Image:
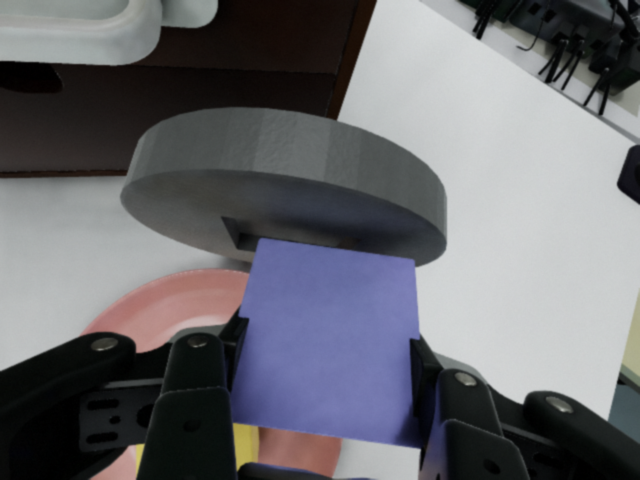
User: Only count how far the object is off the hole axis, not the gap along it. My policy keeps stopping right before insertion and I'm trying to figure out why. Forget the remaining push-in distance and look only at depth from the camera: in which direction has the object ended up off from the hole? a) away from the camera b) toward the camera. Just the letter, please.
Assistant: b

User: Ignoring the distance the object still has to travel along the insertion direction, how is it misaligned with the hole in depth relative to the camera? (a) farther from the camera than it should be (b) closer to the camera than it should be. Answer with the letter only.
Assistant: b

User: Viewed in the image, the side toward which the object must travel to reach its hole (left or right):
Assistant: Left

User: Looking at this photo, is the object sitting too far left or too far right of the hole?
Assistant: It's sitting too far right.

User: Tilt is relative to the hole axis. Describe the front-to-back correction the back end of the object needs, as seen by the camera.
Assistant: Leaning away from the camera

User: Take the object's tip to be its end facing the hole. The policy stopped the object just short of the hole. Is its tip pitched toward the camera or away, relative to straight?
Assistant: Its tip is pitched away from the camera.

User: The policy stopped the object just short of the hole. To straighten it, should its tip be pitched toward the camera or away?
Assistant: Its tip should be pitched toward the camera.

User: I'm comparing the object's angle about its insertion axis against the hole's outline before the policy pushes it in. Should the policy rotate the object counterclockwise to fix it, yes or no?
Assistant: No.

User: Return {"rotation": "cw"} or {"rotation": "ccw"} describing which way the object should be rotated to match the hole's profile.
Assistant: {"rotation": "cw"}
